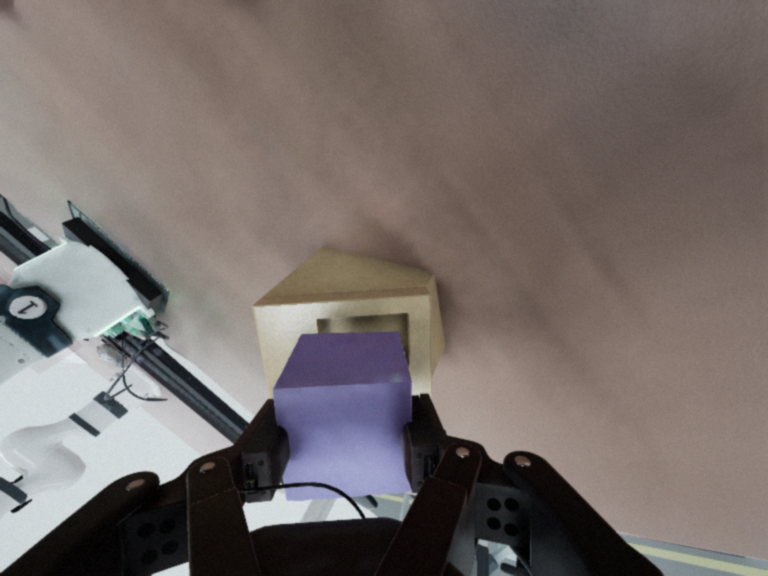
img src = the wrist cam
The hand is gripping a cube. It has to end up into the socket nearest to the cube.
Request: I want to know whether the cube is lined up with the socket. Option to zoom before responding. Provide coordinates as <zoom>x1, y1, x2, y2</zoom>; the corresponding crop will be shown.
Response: <zoom>250, 270, 500, 520</zoom>
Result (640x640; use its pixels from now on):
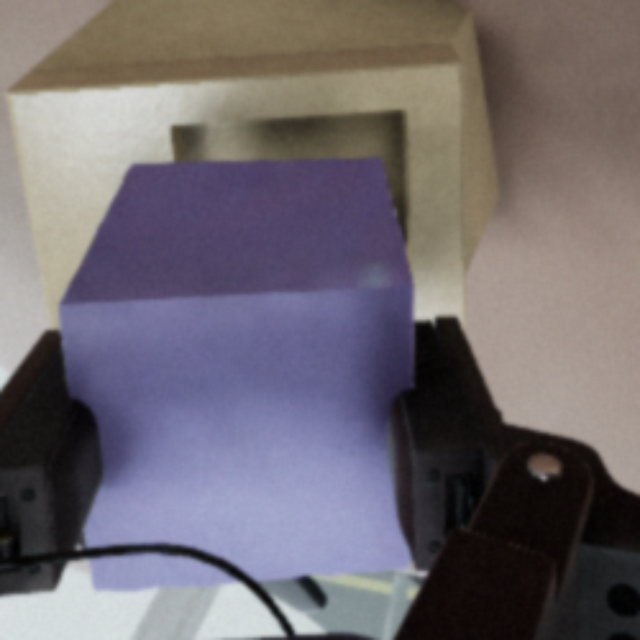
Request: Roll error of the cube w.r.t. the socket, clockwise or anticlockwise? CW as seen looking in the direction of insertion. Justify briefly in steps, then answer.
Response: Across its leading end, its midline runs from (138, 270) to (380, 261)
Matched to the socket, that would run from (138, 276) to (380, 255)
So it's rolled about 3° clockwise
=> clockwise
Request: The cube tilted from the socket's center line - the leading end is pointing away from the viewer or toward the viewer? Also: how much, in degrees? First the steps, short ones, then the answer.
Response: If it were straight, the cube would be seen about 33° from end-on
It's seen about 31° from end-on
Its tail end leans 33 - 31 = 2° toward the viewer, so its leading end points away from the viewer
=> 2 degrees away
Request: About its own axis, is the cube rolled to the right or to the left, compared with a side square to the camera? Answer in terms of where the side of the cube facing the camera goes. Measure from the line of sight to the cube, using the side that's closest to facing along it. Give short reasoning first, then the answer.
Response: Across its leading end, its midline runs from (138, 270) to (380, 261)
Square to the camera, that would run from (138, 258) to (380, 273)
So it's rolled about 6° to the left
=> left
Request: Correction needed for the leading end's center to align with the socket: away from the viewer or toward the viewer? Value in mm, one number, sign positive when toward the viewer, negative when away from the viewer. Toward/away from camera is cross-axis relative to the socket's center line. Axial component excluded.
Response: -1.4
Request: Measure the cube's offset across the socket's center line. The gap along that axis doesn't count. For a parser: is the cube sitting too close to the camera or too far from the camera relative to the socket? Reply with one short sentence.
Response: It is too close to the camera.
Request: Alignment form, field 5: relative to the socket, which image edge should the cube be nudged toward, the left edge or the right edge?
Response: Right edge
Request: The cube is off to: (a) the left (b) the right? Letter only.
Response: a
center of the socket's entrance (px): (296, 220)
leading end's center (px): (260, 265)
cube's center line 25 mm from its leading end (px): (255, 327)
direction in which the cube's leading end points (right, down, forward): [-0.06, -0.25, 0.97]
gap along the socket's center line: 26.4 mm
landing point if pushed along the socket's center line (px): (267, 213)
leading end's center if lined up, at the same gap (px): (294, 273)
